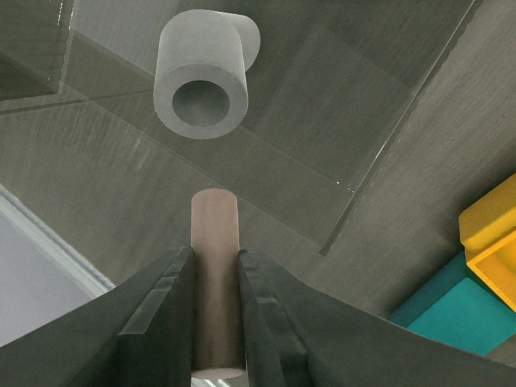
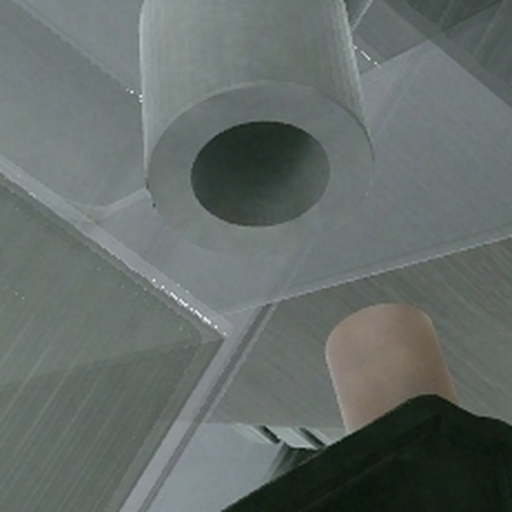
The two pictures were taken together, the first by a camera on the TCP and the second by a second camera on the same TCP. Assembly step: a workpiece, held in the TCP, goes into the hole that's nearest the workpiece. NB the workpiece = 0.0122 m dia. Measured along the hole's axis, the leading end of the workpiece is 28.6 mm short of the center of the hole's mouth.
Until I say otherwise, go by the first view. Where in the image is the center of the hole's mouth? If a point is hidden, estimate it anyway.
(201, 104)
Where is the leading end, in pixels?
(214, 201)
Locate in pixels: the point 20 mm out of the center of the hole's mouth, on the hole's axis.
(201, 151)
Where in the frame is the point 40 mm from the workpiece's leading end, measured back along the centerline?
(217, 354)
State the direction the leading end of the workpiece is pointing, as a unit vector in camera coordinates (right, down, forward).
[-0.07, -0.83, 0.56]
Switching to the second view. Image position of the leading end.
(379, 341)
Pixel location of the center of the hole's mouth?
(260, 175)
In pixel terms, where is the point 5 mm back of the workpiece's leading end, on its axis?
(390, 375)
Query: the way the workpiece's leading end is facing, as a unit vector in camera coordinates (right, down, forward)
[-0.19, -0.72, 0.67]
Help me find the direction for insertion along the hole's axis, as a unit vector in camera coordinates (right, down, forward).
[-0.09, -0.70, 0.71]
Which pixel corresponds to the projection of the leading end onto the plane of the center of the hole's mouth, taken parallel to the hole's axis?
(349, 171)
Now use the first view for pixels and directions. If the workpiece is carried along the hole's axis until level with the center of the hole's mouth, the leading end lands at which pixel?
(212, 131)
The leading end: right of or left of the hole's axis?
Right
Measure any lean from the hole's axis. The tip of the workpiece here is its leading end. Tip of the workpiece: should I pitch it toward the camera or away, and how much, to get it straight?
Away, 6°
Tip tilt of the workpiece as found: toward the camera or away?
As found, the tip is tilted 6° toward the camera.
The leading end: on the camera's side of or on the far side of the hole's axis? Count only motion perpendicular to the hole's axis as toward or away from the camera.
Far side
